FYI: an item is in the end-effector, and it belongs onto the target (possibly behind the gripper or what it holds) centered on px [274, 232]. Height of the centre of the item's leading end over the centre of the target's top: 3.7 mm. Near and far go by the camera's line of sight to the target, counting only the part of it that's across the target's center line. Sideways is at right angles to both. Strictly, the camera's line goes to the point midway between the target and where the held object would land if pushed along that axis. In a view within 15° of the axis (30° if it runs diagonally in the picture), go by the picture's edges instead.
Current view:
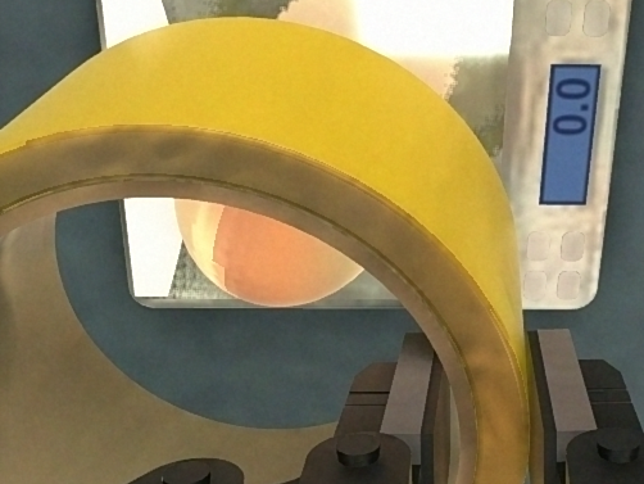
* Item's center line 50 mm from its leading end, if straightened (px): [202, 441]
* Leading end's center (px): [262, 264]
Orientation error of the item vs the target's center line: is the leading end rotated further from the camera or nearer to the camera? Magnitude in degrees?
Further, 1°
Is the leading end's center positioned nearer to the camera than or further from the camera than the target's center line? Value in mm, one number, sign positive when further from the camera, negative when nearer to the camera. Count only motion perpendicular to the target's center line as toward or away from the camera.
5.5
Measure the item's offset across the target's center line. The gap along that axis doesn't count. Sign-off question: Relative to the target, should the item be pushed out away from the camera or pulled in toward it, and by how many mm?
In toward the camera, 5.5 mm
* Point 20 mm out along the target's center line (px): [256, 288]
